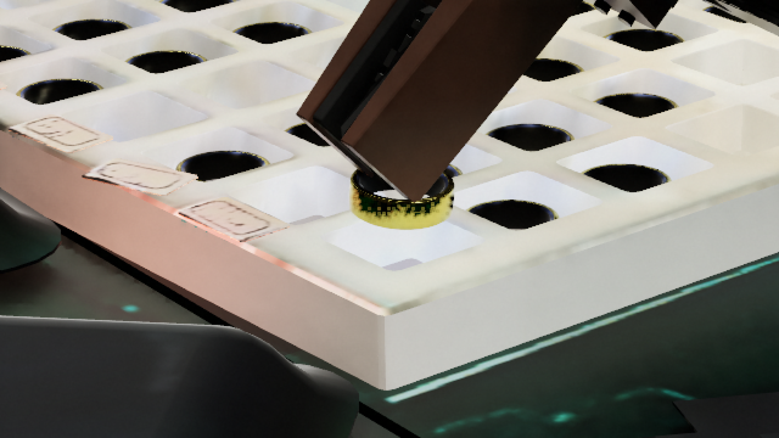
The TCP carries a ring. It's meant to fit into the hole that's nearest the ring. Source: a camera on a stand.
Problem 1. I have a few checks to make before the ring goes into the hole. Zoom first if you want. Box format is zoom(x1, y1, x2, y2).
zoom(260, 80, 530, 350)
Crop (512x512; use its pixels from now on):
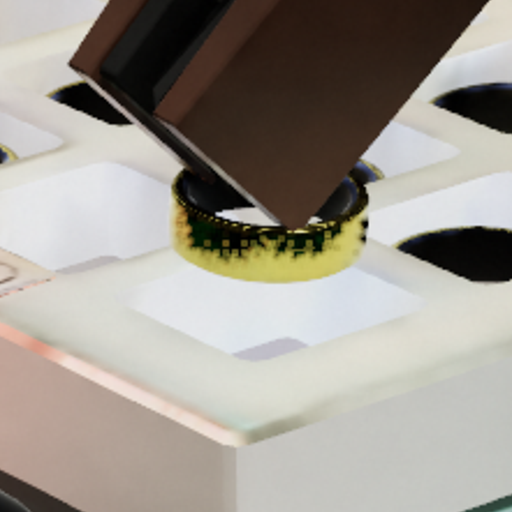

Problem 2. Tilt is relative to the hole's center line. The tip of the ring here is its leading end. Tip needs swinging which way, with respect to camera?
Toward the camera.

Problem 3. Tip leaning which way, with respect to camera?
Away from the camera.

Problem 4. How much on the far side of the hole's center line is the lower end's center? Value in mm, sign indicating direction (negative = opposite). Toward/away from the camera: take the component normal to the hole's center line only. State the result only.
+0.1

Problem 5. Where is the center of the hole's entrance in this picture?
(270, 300)

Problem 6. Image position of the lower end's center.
(266, 244)

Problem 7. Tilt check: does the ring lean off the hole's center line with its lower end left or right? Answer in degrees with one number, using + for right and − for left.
-4

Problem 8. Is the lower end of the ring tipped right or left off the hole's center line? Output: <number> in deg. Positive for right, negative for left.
-4

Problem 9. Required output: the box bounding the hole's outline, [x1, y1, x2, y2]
[108, 239, 433, 363]

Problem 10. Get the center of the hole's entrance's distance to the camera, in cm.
70.5 cm

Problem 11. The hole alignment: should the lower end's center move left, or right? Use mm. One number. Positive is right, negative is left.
+0.3

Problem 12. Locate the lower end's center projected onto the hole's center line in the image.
(269, 244)

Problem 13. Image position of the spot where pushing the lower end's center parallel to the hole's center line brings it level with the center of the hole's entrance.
(267, 299)
